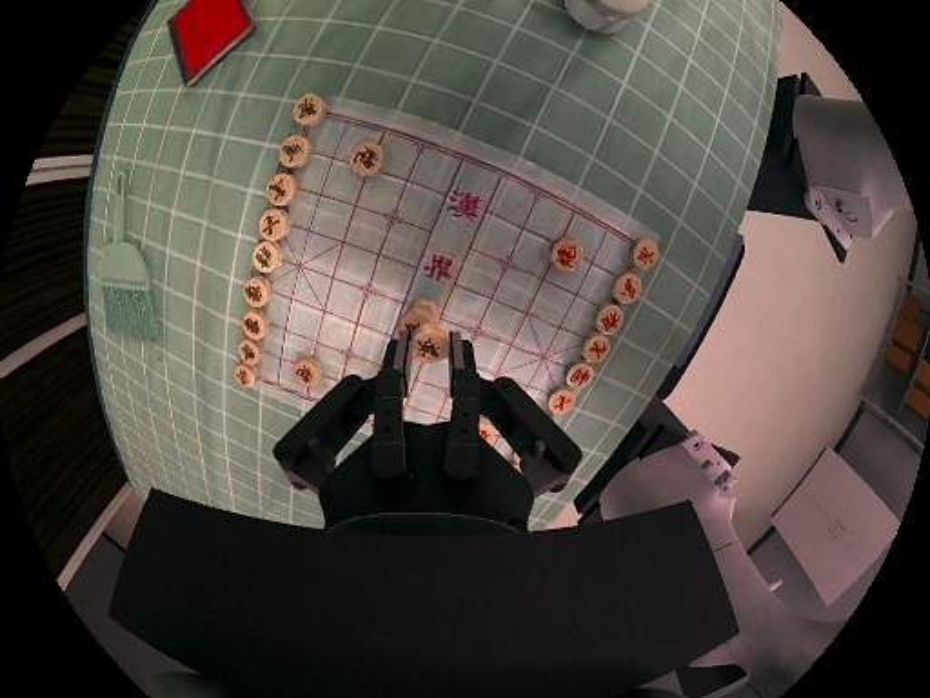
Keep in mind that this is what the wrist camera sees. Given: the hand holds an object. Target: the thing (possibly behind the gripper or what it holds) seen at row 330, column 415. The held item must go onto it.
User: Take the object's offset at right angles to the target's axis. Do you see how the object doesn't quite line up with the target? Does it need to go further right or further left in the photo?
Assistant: It needs to go further left.
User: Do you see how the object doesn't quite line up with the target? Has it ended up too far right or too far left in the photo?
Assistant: It's ended up too far right.
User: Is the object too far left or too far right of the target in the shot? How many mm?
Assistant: Right, 10.4 mm
